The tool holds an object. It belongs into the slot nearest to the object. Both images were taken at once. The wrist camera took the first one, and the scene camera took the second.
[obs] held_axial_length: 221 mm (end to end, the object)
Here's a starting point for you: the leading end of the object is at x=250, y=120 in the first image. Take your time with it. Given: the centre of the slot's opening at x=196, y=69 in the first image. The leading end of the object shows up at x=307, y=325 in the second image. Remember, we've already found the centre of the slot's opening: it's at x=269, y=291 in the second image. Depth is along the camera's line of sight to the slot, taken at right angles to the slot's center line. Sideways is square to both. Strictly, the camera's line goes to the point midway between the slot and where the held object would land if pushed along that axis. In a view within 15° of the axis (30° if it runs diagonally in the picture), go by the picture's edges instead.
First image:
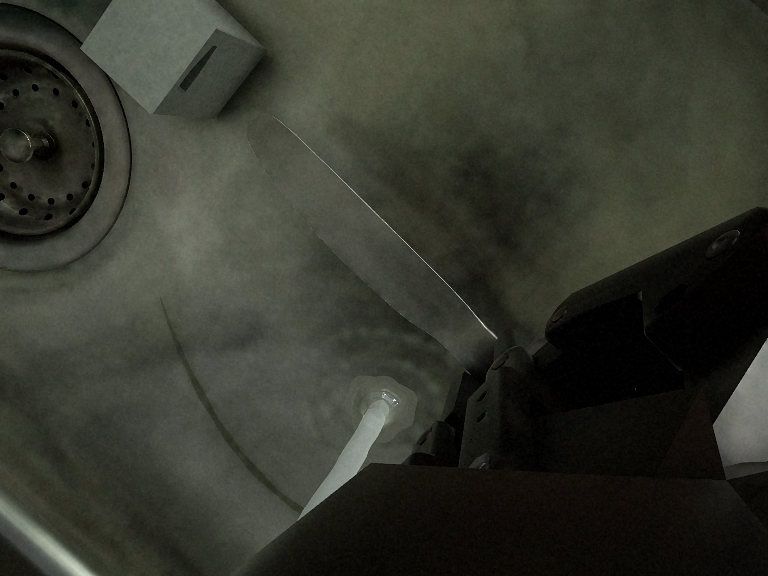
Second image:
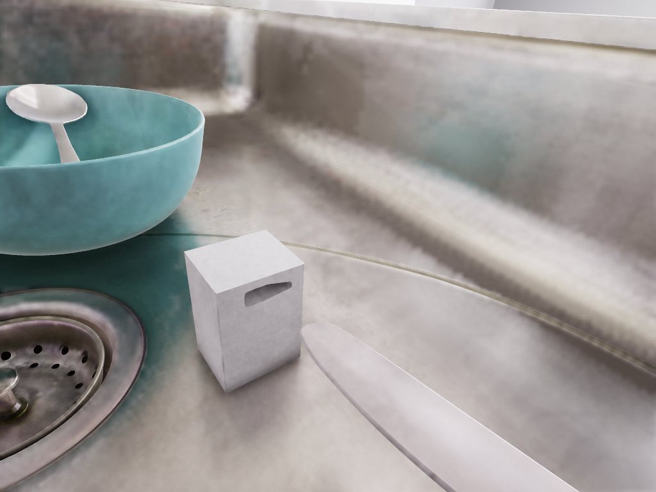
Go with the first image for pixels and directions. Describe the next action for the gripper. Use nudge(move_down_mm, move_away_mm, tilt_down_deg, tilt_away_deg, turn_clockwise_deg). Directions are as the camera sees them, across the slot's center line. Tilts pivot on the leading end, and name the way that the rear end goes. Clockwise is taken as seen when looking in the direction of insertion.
nudge(-0.1, 2.3, -1, 11, 0)
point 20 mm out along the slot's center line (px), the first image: x=242, y=112
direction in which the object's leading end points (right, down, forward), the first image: [-0.70, -0.71, 0.11]
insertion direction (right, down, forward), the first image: [-0.73, -0.68, -0.08]
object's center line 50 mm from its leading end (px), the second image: x=430, y=418
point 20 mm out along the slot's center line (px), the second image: x=298, y=323
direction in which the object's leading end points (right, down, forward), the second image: [-0.61, -0.28, 0.75]
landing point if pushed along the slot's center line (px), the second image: x=269, y=286
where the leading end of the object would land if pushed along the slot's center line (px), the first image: x=194, y=67
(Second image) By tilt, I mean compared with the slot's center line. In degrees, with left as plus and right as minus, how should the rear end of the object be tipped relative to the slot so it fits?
+7°
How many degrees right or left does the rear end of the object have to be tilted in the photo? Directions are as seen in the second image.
7° left.
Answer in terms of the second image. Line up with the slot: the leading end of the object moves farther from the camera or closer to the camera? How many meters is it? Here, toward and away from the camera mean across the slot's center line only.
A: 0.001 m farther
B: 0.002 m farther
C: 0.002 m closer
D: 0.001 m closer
B
